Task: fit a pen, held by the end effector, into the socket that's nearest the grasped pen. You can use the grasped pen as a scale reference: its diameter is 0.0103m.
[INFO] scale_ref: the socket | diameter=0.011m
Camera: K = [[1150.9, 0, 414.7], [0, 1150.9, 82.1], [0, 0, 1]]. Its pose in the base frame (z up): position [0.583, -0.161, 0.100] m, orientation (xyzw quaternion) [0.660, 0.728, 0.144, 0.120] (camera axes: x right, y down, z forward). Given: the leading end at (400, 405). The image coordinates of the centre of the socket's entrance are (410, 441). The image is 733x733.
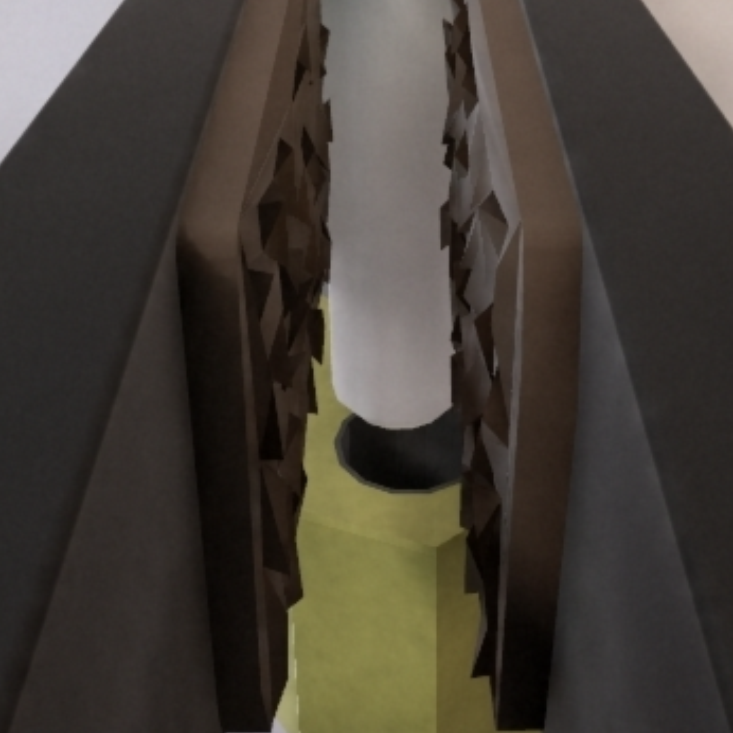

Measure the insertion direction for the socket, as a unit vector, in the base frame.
[0.99, 0.11, 0.00]
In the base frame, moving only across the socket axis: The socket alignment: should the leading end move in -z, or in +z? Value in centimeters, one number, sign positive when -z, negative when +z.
0.01
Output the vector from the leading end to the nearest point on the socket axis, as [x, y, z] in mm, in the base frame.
[-0.1, 0.8, -0.1]
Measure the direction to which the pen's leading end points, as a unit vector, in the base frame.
[0.99, 0.11, 0.08]
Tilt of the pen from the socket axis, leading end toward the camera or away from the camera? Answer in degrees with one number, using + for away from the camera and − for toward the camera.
-4
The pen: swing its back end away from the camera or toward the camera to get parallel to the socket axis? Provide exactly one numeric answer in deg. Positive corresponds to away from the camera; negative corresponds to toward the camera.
-4
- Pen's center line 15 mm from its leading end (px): (396, 224)
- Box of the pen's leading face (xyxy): [339, 373, 461, 440]
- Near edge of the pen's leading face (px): (400, 441)
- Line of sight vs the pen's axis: 57 degrees
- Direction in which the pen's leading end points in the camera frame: [0.01, 0.96, 0.29]
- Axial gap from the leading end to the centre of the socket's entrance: 0.35 cm
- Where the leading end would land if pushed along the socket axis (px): (401, 442)
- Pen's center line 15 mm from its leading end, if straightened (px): (398, 231)
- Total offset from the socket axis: 0.08 cm
